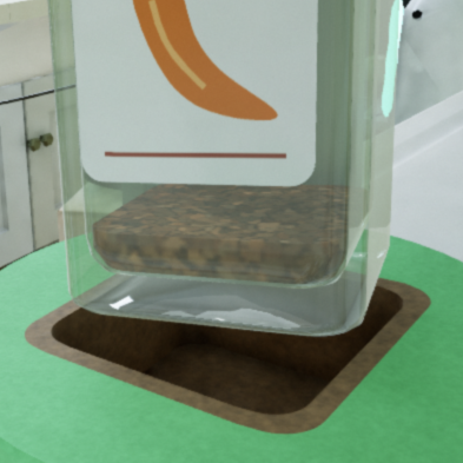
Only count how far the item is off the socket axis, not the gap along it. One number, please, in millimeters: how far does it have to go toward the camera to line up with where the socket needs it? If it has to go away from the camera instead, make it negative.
+1.5 mm

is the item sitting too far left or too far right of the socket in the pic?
too far right

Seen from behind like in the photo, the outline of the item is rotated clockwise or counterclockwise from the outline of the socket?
counterclockwise

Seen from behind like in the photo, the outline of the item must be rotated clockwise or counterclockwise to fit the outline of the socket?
clockwise

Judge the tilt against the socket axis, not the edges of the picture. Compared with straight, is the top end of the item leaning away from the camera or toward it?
Away
